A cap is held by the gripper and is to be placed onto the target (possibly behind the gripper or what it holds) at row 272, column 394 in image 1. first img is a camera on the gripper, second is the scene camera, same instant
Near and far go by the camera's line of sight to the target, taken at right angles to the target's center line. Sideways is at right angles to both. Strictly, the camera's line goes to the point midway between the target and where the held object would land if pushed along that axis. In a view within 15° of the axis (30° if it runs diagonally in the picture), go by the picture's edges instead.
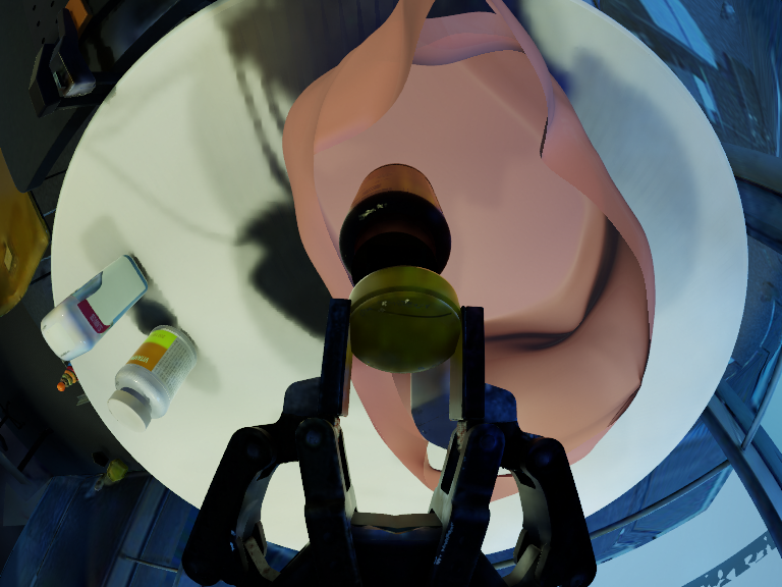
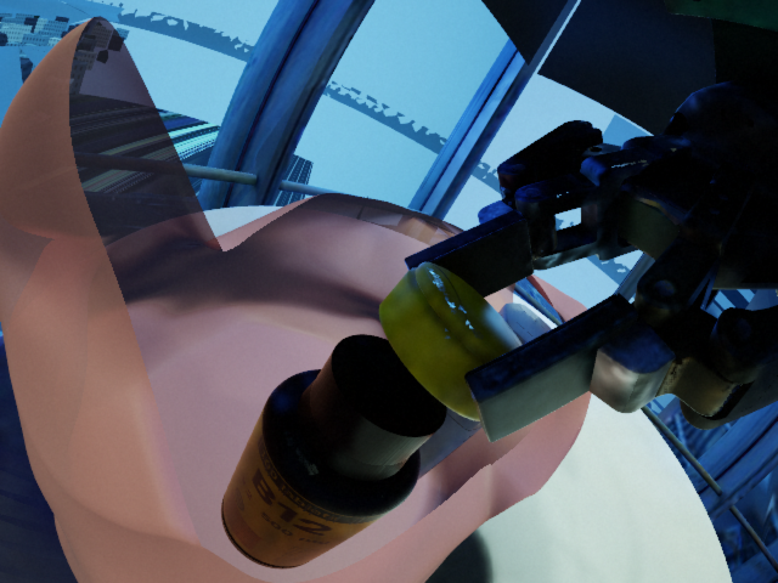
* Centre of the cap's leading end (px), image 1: (403, 310)
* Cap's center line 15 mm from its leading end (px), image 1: (403, 341)
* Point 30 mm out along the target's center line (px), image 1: (393, 319)
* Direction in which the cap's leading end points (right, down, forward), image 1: [0.01, -0.66, 0.75]
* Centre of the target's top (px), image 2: (392, 381)
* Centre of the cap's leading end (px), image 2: (440, 356)
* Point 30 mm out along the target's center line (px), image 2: (467, 283)
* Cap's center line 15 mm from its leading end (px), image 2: (483, 315)
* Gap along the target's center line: 7.8 mm
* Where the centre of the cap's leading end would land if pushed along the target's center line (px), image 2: (423, 376)
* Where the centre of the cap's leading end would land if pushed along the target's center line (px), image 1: (403, 298)
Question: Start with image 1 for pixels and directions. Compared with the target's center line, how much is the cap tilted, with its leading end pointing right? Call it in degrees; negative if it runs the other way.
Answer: 0
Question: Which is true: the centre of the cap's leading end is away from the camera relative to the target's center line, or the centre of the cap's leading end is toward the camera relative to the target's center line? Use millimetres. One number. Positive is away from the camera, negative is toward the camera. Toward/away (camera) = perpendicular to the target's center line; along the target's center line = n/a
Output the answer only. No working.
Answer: 11.1
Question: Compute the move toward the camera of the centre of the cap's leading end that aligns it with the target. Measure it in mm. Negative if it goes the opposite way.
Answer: 11.1
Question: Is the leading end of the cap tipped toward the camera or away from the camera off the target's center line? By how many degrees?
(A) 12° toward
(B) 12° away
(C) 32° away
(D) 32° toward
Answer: A
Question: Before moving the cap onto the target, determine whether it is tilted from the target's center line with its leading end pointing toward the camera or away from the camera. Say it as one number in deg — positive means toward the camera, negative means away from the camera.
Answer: 12
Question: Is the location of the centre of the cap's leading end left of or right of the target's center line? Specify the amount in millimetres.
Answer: Right, 3.3 mm
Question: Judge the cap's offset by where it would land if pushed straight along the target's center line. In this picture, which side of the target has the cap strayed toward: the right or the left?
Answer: It has strayed toward the right.
